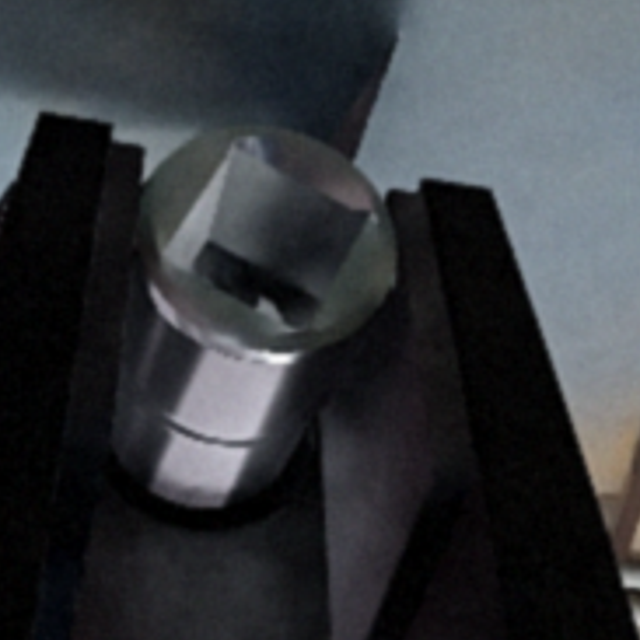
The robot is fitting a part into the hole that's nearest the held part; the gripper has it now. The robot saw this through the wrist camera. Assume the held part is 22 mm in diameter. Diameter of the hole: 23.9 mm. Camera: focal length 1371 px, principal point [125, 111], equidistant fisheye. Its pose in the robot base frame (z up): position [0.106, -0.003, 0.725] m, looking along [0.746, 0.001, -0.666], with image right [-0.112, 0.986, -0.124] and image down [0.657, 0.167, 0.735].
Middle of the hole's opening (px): [201, 426]
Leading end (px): [200, 420]
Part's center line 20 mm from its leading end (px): [232, 333]
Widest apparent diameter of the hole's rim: 230 px
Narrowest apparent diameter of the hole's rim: 198 px
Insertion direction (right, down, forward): [-0.11, 0.66, 0.75]
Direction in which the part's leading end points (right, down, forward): [-0.10, 0.59, 0.80]
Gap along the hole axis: 0.9 mm
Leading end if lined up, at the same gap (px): [202, 422]
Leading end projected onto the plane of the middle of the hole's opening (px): [199, 424]
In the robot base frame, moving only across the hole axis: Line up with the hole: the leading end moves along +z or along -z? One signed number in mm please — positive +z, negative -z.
0.1
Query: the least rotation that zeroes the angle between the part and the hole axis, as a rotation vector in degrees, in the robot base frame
[0, -5, 0]
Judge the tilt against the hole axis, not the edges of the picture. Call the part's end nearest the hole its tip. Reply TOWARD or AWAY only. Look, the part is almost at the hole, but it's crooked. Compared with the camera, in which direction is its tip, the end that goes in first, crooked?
AWAY
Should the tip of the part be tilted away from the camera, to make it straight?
No
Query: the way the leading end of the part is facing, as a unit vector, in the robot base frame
[1.00, 0.00, -0.09]
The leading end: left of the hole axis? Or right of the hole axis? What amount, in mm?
0.3 mm left
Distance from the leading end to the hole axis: 0.3 mm
